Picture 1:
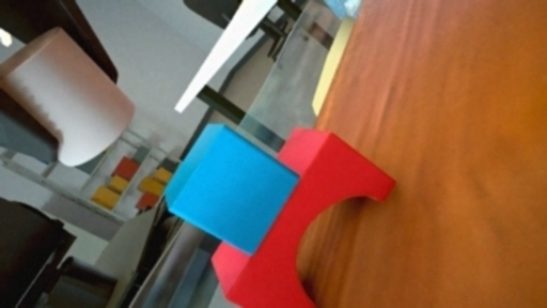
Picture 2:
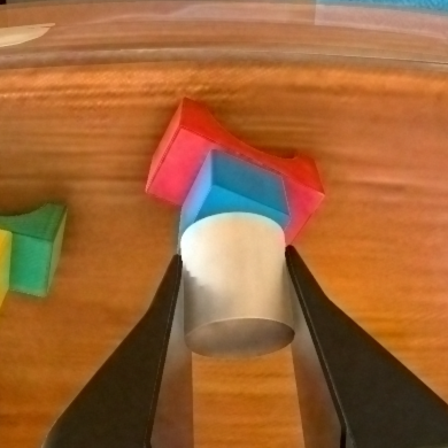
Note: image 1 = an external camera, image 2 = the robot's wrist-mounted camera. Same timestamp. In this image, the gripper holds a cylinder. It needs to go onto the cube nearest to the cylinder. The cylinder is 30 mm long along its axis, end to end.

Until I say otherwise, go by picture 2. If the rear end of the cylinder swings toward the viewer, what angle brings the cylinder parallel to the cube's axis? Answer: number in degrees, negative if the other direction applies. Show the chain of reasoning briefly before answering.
If it were straight, the cylinder would be seen about 33° from end-on
It's seen about 59° from end-on
Its rear end leans 59 - 33 = 26° away from the viewer, so its leading end points toward the viewer
Answer: +26
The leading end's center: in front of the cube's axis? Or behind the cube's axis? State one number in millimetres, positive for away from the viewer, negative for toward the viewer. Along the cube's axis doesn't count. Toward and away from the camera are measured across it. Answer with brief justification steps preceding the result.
Picture 2: leading end at [232, 239], cube at [233, 235]
Picture 1: leading end at [100, 132], cube at [190, 161]
Let g be the gap along the axis, d the offset away from picture 2's camera, and s the offset to the right in picture 2
s ≈ -0.3 mm
In picture 2 it looks 1.1 mm out along the axis: 0.54 g + 0.84 d = 1.1
In picture 1 it looks 29.5 mm out along the axis: 0.99 g - 0.14 d + 0.07 s = 29.5
Solving: g = 27.5 mm, d = -16.4 mm
Answer: -16.4
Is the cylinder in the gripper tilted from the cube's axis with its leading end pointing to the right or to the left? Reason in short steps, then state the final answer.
Leading end at [232, 239]
20 mm back along its center line: [237, 305]
If it were straight, that would be at [234, 283]
The difference has a component of 2.1 px to the right
At about 3.92 px/mm, that's 2.1 / 3.92 = 0.5 mm
Its rear end leans asin(0.5 / 20) = 1° that way, so its leading end points to the left
Answer: left
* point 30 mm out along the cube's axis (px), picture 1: [101, 106]
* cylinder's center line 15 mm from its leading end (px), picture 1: [62, 98]
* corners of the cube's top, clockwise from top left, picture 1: [208, 122], [225, 123], [168, 211], [163, 191]
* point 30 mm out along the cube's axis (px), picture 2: [235, 291]
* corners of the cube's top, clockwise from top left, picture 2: [212, 183], [293, 216], [252, 283], [175, 254]
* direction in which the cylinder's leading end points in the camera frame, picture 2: [-0.07, -0.90, 0.43]
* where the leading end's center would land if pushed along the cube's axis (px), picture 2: [230, 192]
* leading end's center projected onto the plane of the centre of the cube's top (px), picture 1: [173, 175]
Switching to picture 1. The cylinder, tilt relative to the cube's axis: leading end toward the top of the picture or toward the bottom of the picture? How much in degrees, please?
12° down
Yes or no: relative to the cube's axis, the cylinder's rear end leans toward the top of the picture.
yes
